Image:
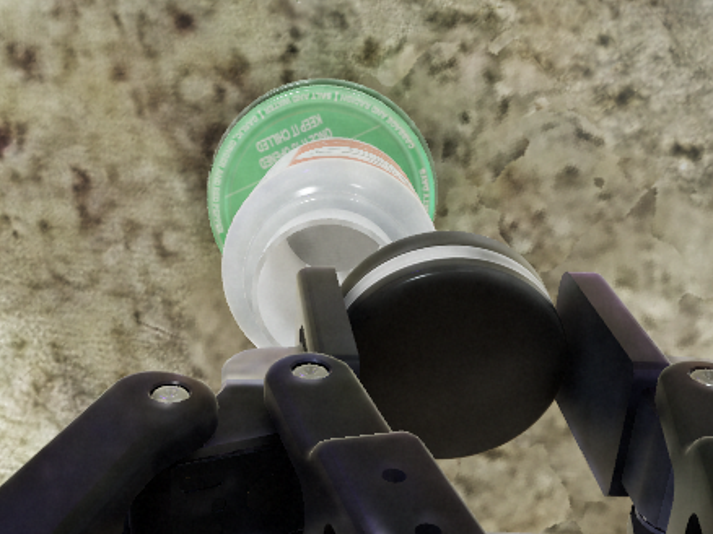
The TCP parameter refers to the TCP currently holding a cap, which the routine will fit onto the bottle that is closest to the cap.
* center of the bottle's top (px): [328, 295]
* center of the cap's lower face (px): [436, 327]
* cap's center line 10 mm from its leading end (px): [444, 358]
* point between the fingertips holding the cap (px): [440, 317]
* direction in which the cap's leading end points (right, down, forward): [0.03, -0.53, 0.85]
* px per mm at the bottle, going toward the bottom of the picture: 4.8
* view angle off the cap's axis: 34 degrees
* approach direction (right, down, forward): [0.11, -0.24, 0.97]

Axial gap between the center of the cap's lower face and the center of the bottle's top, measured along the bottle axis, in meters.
Unclear when looking along the axis: about 0.0160 to 0.0360 m. A look from the side would settle it.
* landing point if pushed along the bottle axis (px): [426, 300]

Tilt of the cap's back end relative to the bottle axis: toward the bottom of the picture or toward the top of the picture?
down

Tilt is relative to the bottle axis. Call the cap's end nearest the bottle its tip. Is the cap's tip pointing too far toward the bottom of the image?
No

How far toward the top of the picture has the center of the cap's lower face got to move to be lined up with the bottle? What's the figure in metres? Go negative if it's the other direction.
0.0006
